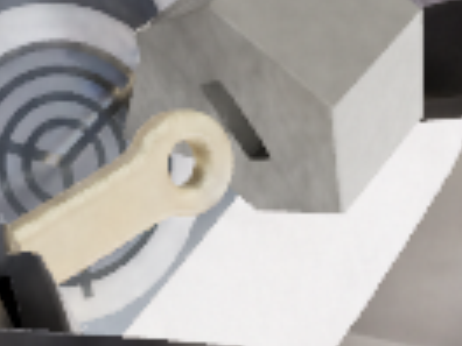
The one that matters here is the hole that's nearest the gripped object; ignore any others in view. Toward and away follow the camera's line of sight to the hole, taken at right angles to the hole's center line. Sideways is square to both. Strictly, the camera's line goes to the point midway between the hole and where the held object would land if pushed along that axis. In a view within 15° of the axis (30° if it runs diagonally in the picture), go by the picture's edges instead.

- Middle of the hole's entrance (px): [235, 121]
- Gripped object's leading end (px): [220, 139]
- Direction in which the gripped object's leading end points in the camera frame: [0.81, -0.48, 0.35]
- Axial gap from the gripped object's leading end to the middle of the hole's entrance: 12.7 mm
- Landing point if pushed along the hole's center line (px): [249, 111]
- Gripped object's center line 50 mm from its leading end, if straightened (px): [91, 265]
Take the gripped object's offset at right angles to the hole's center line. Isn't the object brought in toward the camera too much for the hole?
Yes
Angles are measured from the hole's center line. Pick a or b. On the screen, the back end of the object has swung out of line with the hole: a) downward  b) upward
b
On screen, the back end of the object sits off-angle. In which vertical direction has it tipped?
Up
